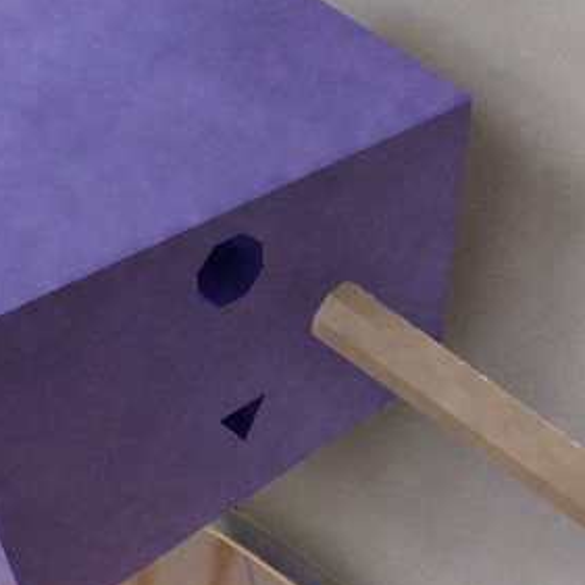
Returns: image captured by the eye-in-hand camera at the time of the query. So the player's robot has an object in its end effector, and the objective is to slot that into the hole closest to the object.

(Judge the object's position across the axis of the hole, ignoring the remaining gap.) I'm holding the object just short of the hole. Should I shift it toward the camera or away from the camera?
I should shift it away from the camera.
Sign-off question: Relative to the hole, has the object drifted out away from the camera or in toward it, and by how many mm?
In toward the camera, 2.6 mm
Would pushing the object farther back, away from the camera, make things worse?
No
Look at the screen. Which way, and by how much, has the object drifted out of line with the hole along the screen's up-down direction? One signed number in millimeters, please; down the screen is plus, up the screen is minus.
-3.2 mm
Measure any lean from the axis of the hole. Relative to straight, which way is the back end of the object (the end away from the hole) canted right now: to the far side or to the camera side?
Far side
